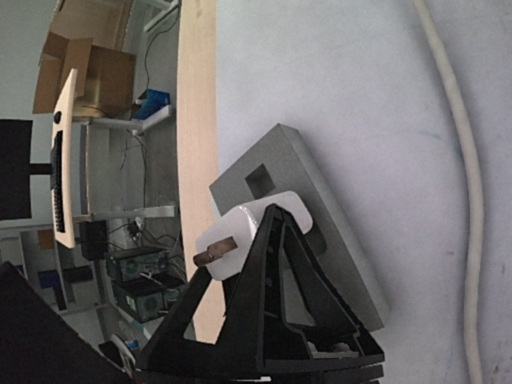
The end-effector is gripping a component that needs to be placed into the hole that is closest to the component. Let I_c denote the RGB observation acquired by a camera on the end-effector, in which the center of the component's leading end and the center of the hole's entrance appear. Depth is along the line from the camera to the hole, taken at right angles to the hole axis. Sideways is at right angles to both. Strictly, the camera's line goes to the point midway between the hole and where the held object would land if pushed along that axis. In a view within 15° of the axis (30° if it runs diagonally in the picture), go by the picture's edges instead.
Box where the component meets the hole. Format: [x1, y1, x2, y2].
[130, 60, 380, 310]
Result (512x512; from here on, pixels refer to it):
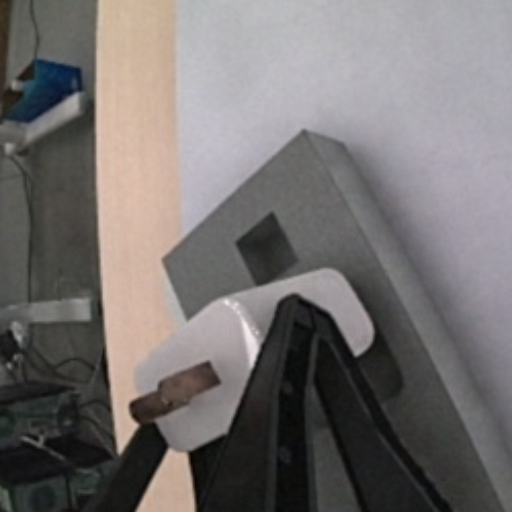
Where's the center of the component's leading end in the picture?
(304, 335)
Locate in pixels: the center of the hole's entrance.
(329, 381)
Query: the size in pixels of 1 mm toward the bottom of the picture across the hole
3.1
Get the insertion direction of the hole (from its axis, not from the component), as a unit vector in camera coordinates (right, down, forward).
[0.62, -0.03, 0.78]
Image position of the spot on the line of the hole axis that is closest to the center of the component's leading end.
(319, 385)
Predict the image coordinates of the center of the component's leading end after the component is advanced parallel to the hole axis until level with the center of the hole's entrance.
(314, 332)
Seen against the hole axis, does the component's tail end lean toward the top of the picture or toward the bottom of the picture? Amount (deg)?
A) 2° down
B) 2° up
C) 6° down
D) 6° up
C
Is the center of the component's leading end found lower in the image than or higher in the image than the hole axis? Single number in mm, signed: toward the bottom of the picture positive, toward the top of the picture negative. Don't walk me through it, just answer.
-16
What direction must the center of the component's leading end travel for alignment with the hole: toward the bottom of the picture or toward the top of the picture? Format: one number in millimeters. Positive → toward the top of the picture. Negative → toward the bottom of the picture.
-16
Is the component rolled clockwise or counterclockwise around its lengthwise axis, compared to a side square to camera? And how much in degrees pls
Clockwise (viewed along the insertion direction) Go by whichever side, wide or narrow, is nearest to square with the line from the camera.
6° counterclockwise
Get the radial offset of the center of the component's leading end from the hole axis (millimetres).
16
